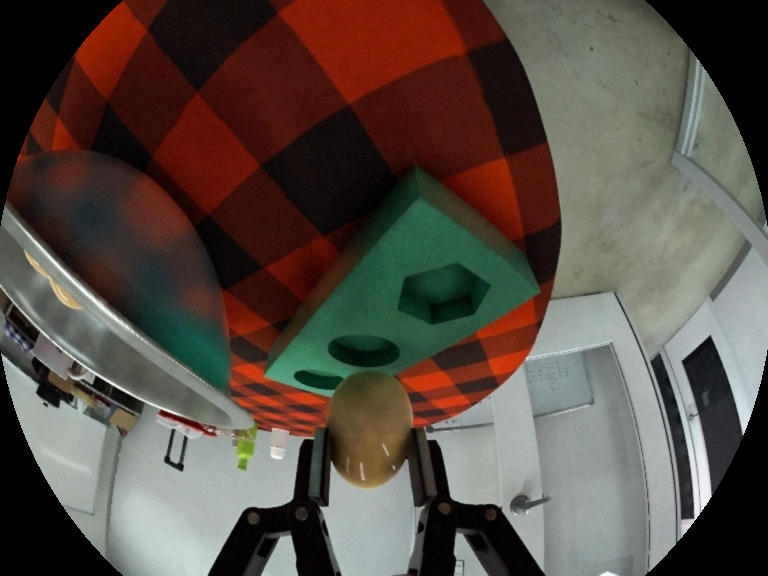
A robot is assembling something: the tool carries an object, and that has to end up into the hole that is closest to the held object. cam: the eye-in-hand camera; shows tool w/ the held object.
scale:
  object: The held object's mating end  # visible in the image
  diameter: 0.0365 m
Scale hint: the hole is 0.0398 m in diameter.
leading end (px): (373, 369)
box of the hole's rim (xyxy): [327, 334, 400, 367]
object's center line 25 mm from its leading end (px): (370, 416)
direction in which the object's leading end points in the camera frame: [0.06, -0.93, 0.36]
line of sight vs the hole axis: 64°
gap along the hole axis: 10 mm
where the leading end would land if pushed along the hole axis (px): (373, 353)
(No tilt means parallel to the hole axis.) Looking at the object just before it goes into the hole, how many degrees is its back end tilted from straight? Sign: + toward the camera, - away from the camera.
-19°
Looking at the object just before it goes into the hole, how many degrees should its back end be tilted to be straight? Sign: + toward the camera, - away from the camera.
+19°
